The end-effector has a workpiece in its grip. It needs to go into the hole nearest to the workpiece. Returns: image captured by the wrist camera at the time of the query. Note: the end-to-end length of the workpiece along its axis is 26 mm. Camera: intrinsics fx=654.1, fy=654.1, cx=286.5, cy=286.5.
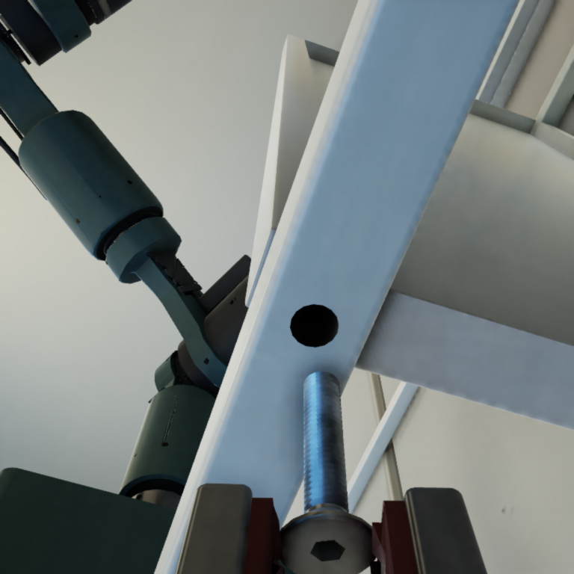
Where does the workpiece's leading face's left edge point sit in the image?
(303, 383)
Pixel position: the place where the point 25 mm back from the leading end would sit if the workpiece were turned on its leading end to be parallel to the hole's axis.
(332, 521)
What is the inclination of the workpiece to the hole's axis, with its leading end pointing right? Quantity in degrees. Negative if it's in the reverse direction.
1
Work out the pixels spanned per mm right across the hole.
7.6
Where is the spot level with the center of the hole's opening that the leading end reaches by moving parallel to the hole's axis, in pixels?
(320, 373)
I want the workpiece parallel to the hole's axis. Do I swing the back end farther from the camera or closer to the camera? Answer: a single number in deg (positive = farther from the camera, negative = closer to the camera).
-7
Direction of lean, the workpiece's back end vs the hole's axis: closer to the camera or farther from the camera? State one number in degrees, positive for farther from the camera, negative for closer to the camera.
7
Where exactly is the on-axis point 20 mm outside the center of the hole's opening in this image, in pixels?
(320, 415)
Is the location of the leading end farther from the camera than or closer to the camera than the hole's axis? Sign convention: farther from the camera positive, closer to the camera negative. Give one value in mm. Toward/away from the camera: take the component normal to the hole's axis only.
7
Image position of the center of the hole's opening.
(314, 325)
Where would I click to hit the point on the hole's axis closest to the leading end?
(315, 334)
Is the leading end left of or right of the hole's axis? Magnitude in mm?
0 mm
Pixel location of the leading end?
(321, 382)
